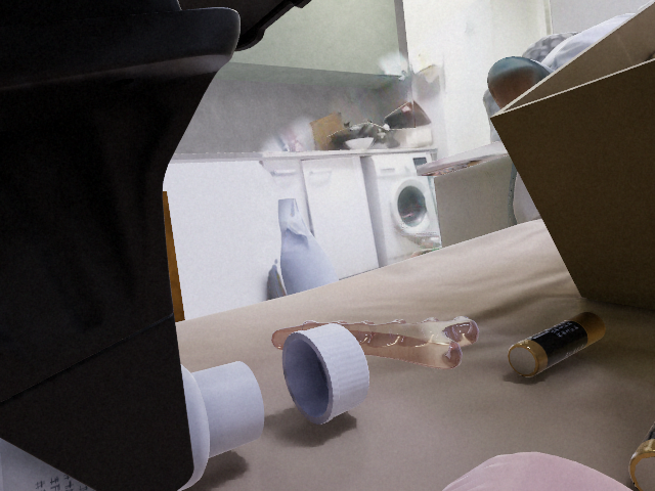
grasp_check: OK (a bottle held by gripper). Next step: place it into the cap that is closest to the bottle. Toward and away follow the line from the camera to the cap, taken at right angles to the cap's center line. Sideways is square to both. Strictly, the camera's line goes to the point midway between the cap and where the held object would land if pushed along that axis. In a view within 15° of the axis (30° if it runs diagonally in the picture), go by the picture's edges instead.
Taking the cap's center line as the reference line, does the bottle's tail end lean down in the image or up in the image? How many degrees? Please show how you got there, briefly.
Leading end at (244, 400)
30 mm back along its center line: (111, 442)
If it were straight, that would be at (111, 449)
The difference has a component of 6.9 px up in the image
At about 5.11 px/mm, that's 6.9 / 5.11 = 1.4 mm
Its tail end leans asin(1.4 / 30) = 3° that way, so its leading end points down in the image
So: 3 degrees up
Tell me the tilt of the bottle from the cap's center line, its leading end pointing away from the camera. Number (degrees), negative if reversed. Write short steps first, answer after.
If it were straight, the bottle would be seen about 70° from end-on
It's seen about 66° from end-on
Its tail end leans 70 - 66 = 4° towards the camera, so its leading end points away from the camera
So: 4
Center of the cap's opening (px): (305, 377)
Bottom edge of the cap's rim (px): (318, 417)
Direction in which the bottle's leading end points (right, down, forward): [0.79, -0.07, 0.61]
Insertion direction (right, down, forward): [0.81, -0.14, 0.58]
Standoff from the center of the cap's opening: 17.8 mm
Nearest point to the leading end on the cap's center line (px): (244, 400)
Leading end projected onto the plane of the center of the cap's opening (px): (305, 378)
